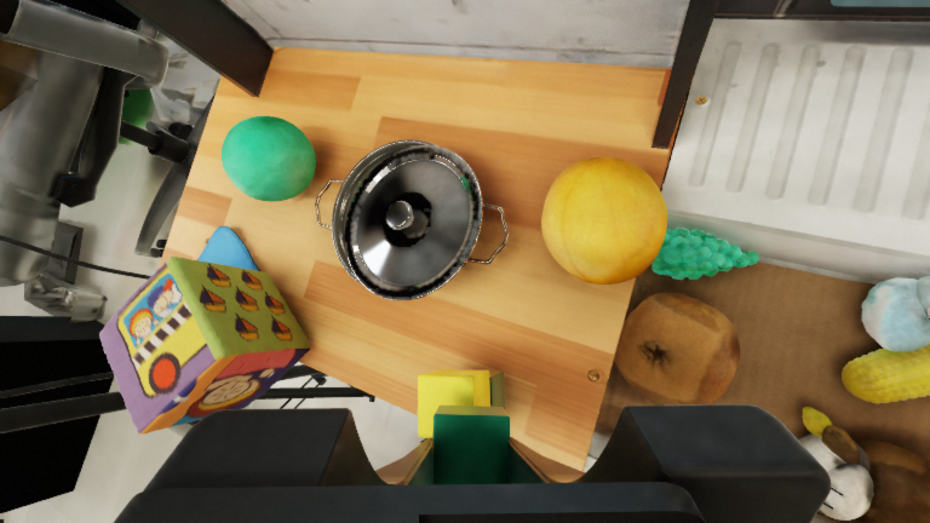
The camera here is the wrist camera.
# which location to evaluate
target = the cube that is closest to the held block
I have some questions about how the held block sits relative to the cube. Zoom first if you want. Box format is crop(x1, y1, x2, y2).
crop(350, 273, 600, 523)
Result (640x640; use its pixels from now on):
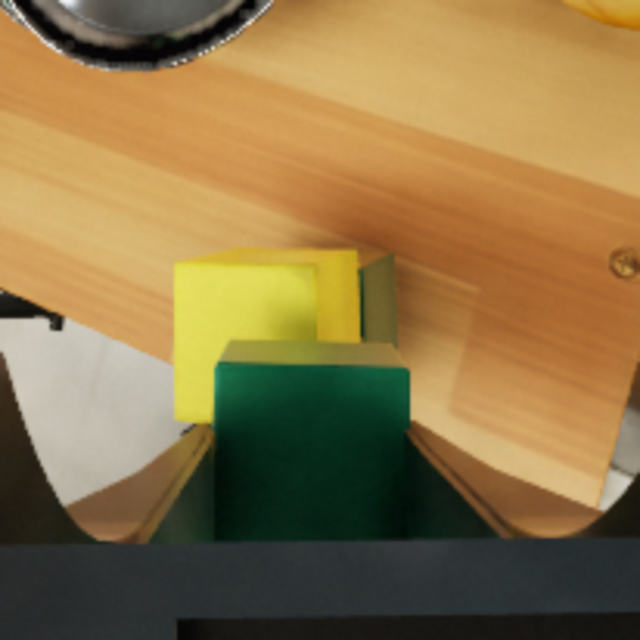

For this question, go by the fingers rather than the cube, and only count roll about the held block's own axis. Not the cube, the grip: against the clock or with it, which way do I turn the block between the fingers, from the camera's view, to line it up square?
against

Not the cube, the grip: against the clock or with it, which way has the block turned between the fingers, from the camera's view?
with

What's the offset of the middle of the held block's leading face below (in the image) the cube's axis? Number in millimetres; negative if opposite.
11.1

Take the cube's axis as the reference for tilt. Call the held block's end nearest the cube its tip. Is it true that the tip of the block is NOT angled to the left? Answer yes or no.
no

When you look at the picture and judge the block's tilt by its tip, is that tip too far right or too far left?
The tip is too far left.

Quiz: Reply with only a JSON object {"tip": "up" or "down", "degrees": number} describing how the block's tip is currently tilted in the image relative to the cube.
{"tip": "down", "degrees": 5}

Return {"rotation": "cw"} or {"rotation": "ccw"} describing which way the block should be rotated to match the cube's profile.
{"rotation": "ccw"}

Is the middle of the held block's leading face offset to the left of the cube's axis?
No

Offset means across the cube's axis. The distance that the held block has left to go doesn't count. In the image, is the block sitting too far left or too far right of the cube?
Right

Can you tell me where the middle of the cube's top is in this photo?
[242, 344]

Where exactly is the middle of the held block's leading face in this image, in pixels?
[308, 428]

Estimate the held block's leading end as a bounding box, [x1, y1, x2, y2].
[220, 338, 392, 523]

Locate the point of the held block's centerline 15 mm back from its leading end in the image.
[309, 449]

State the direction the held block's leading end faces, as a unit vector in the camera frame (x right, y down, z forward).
[0.00, 0.24, 0.97]

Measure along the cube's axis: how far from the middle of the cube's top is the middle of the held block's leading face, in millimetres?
8.8 mm

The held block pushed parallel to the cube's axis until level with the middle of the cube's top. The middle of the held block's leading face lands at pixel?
[324, 415]
